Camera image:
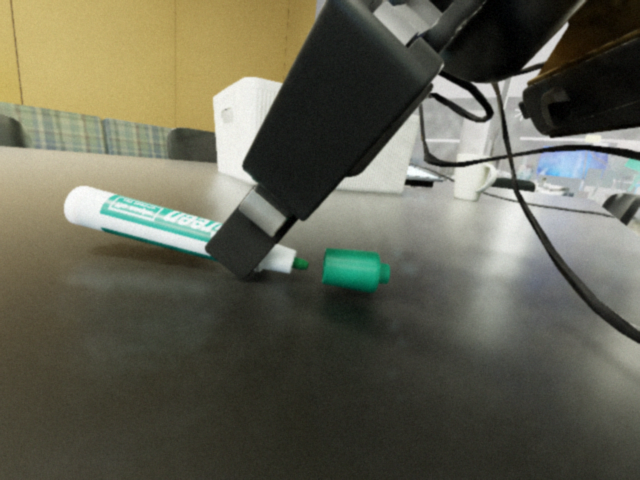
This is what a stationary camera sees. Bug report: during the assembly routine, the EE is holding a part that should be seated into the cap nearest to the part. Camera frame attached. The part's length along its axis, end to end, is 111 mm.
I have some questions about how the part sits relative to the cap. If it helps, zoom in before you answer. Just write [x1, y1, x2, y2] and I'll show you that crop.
[250, 200, 350, 300]
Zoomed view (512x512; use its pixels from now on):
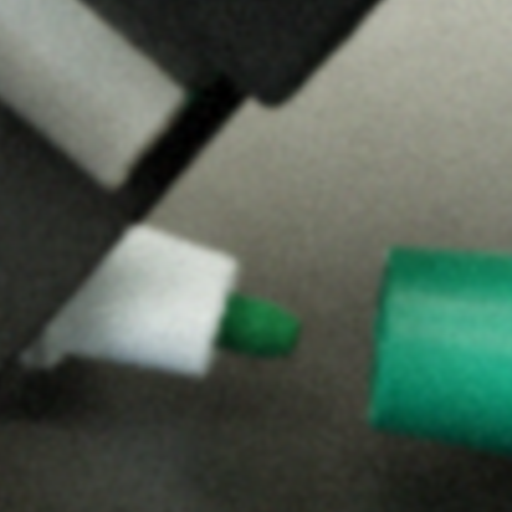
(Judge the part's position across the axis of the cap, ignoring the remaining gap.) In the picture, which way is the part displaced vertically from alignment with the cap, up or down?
Down
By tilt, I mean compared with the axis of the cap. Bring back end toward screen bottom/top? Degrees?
Toward screen bottom, 9°
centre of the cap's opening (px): (379, 335)
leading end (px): (297, 339)
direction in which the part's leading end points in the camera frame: [0.97, 0.26, -0.02]
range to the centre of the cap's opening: 13.8 cm
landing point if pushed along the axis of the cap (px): (374, 347)
